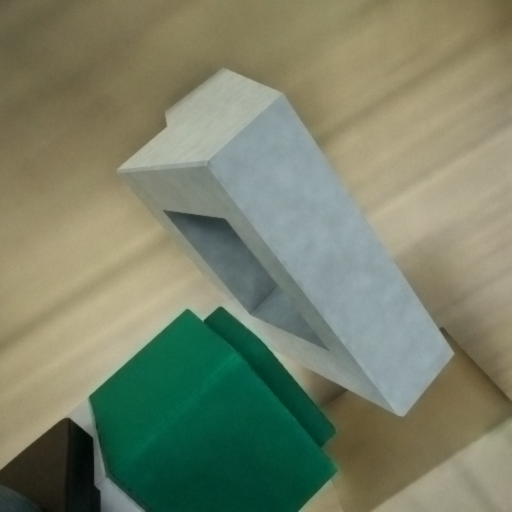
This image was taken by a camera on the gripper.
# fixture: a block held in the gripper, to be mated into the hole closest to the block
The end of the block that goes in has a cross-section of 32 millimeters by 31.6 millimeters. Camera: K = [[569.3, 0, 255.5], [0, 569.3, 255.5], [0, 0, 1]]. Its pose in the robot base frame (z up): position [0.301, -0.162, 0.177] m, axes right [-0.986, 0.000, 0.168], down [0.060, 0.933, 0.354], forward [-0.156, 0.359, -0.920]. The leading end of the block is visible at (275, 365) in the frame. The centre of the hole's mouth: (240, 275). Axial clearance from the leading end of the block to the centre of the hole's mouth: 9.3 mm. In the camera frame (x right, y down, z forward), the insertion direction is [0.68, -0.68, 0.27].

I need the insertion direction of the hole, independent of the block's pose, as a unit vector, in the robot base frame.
[-0.76, -0.54, -0.37]
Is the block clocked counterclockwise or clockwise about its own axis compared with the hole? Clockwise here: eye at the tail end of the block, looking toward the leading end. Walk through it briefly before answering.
Across its leading end, its midline runs from (236, 318) to (312, 408)
Matched to the hole, that would run from (237, 319) to (311, 407)
So it's rolled about 2° counterclockwise
Answer: counterclockwise
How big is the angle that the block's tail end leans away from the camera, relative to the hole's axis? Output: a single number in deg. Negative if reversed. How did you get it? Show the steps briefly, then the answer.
Leading end at (275, 365)
30 mm back along its center line: (160, 472)
If it were straight, that would be at (167, 483)
The difference has a component of 2.1 px away from the camera
At about 0.68 px/mm, that's 2.1 / 0.68 = 3.1 mm
Its tail end leans asin(3.1 / 30) = 6° that way, so its leading end points toward the camera
Answer: 6
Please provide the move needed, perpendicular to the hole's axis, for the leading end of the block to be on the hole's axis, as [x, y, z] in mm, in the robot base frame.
[11.9, -8.3, -12.0]
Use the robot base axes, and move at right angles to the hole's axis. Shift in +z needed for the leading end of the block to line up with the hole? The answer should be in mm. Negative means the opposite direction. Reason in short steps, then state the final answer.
Move right ≈ -18.2 mm, along [-0.65, 0.62, 0.44]
Move away from the camera ≈ 5.0 mm, along [0.00, 0.58, -0.82]
z: -18.2 × 0.44 + 5.0 × -0.82 = -12.1 mm
Answer: -12.1
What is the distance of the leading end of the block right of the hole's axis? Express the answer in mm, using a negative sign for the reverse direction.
18.2
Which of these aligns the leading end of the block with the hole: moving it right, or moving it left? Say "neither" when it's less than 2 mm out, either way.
left
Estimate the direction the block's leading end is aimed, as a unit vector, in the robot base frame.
[-0.79, -0.55, -0.26]
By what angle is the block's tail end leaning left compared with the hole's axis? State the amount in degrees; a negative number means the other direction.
4
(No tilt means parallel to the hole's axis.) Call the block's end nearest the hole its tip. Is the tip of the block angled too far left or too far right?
Too far right
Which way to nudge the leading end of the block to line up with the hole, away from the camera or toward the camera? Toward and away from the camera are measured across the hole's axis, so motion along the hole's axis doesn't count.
away
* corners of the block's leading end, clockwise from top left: (216, 301), (261, 339), (343, 437), (286, 384)
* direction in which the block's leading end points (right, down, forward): [0.74, -0.65, 0.16]
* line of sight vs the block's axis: 86 deg
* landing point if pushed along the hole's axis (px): (306, 332)
